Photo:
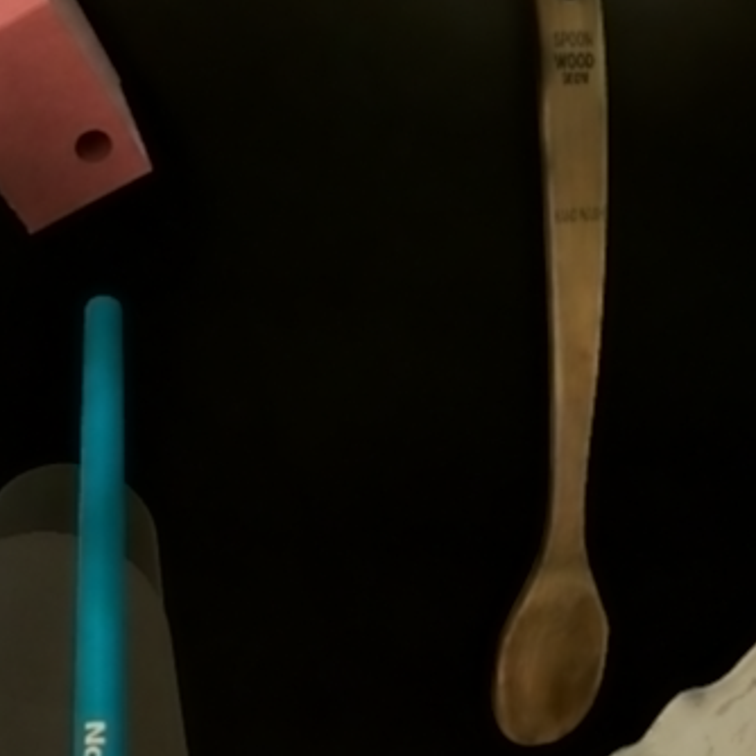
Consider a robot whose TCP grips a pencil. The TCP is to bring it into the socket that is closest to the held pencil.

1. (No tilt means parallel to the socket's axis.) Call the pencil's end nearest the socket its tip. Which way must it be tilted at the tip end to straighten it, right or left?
left

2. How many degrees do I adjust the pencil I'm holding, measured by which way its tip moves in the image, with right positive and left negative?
-10°

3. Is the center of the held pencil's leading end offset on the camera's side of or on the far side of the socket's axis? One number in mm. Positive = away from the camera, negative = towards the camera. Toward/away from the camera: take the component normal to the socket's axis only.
13.7

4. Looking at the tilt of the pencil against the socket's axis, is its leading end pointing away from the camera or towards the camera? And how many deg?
Towards, 5°

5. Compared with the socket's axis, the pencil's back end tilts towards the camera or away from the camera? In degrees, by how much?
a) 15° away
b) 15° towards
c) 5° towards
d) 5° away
d

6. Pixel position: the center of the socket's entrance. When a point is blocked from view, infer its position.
(93, 146)

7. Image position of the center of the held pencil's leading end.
(103, 307)

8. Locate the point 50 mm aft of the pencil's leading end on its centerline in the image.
(101, 515)

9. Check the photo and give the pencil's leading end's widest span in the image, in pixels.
36 px

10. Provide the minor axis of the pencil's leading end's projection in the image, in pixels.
26 px

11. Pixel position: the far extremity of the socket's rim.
(97, 162)

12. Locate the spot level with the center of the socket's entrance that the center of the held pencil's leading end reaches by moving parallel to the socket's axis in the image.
(78, 202)
